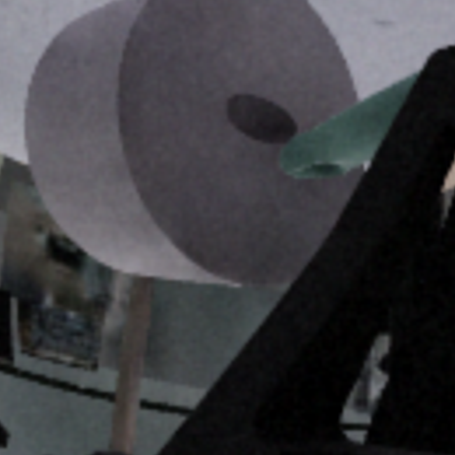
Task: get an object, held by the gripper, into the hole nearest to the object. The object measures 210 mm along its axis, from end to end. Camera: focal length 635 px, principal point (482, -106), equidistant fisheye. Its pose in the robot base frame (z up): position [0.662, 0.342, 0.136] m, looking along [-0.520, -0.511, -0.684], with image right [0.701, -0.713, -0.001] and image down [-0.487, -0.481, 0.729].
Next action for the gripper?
Swing the object's rear end 13° toward the bottom of the picture and 7° nearer to the camera, pivoting on its leading end. Shift the object 10.5 mm toward the top of the picture and 2.9 mm further from the camera. Then push it straight in.
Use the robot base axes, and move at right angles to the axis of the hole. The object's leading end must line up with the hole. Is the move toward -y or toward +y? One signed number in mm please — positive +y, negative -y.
2.2
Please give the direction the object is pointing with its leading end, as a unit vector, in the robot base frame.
[-0.93, 0.27, 0.24]
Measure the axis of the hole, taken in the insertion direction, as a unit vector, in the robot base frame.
[-0.96, 0.28, 0.00]
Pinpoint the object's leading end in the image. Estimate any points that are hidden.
(287, 169)
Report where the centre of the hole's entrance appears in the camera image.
(263, 119)
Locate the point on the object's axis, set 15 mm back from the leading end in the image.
(346, 143)
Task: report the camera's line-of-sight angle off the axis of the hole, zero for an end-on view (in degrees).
44°
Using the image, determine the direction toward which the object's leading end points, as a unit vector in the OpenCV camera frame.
[-0.85, 0.50, 0.18]
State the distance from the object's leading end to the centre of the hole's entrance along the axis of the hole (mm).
7.1 mm
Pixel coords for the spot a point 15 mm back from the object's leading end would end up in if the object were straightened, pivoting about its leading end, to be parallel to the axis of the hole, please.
(346, 161)
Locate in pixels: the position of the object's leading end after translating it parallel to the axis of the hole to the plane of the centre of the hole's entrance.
(262, 171)
